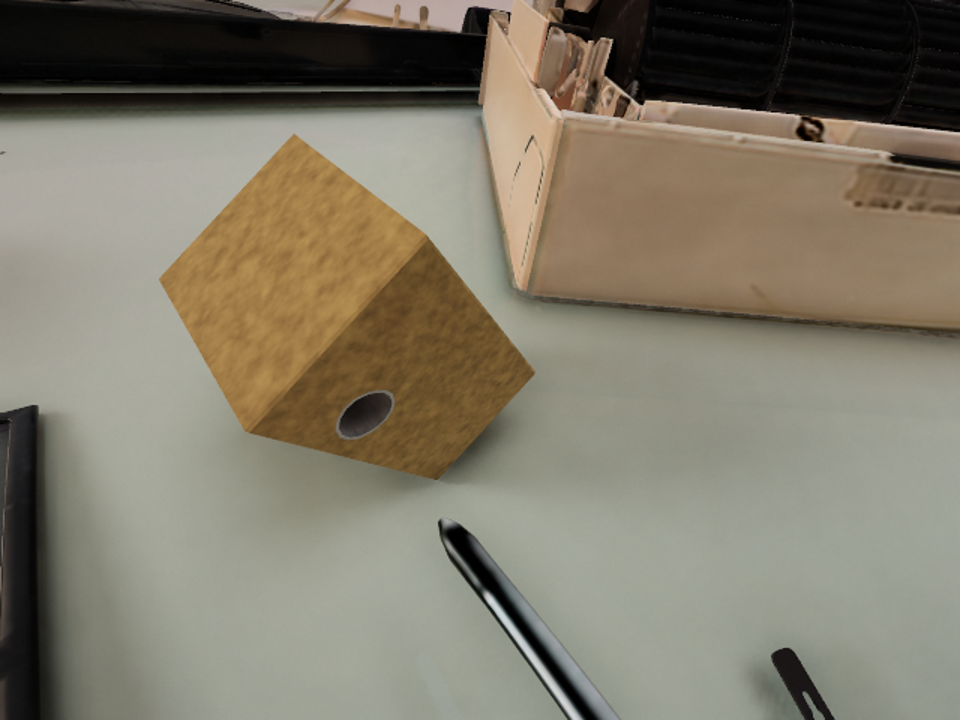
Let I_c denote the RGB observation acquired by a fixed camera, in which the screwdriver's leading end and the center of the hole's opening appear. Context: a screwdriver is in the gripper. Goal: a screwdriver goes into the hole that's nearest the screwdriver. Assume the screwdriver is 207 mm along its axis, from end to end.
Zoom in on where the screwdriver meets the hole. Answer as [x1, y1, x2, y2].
[260, 370, 590, 700]
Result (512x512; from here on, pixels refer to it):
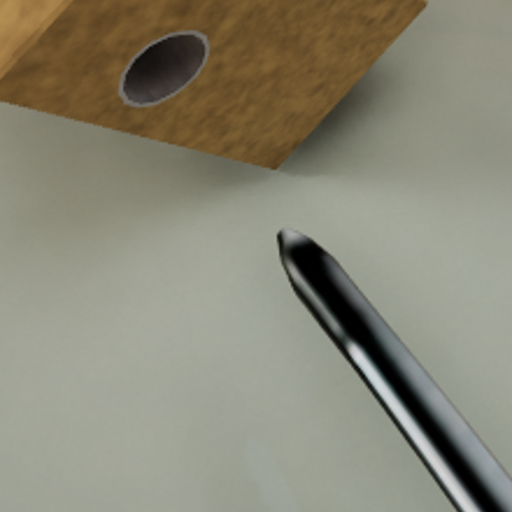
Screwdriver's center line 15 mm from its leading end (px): (368, 350)
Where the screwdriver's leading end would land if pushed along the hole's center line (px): (167, 85)
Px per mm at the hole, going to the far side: 4.8
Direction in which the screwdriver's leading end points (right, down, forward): [-0.57, -0.47, 0.67]
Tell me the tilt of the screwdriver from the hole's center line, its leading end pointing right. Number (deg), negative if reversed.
2
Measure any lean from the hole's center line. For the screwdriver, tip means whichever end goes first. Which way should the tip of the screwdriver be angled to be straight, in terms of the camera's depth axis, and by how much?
Toward the camera, 12°
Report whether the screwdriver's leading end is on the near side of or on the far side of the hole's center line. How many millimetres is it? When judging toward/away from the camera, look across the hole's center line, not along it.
Far side, 3 mm
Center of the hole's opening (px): (166, 68)
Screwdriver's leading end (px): (282, 232)
